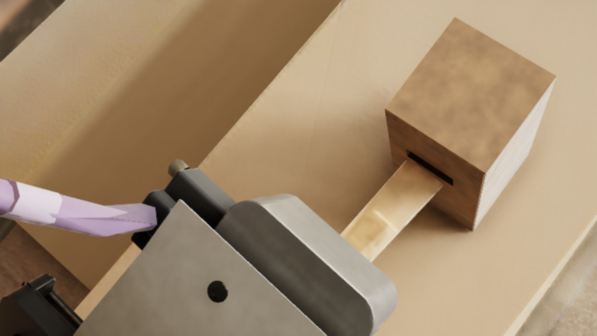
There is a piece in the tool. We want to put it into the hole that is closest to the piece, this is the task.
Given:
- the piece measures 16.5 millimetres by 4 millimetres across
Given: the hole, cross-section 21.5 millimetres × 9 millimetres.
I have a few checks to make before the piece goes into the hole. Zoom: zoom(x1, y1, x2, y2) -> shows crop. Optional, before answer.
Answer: zoom(330, 140, 510, 320)
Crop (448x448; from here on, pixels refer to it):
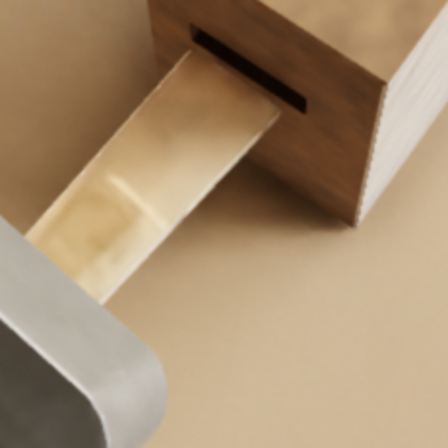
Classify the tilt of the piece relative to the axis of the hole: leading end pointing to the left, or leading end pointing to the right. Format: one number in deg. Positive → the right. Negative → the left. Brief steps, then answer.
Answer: Leading end at [241, 78]
30 mm back along its center line: [110, 225]
If it were straight, that would be at [124, 235]
The difference has a component of 17.1 px to the left
At about 6.74 px/mm, that's 17.1 / 6.74 = 2.5 mm
Its rear end leans asin(2.5 / 30) = 5° that way, so its leading end points to the right
So: 5
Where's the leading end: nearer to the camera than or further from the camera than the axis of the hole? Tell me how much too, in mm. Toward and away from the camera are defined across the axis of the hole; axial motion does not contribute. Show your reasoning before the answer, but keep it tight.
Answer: Leading end at [241, 78], hole at [247, 68]
Gap along the axis ≈ 2.3 mm
Pushed straight in, it lands at [249, 66]
Its miss has a component of 3.1 px nearer to the camera
Scale that way ≈ 1.62 px/mm
Offset = 3.1 / 1.62 = 1.9 mm
So: Nearer, 1.9 mm
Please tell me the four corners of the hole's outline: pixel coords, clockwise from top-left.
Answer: [188, 21], [307, 98], [305, 115], [190, 39]
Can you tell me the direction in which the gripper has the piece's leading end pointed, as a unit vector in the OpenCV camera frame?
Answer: [0.67, -0.73, 0.11]
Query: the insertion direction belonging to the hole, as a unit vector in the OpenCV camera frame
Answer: [0.60, -0.78, 0.15]
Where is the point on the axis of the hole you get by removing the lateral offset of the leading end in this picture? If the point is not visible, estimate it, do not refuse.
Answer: [238, 80]
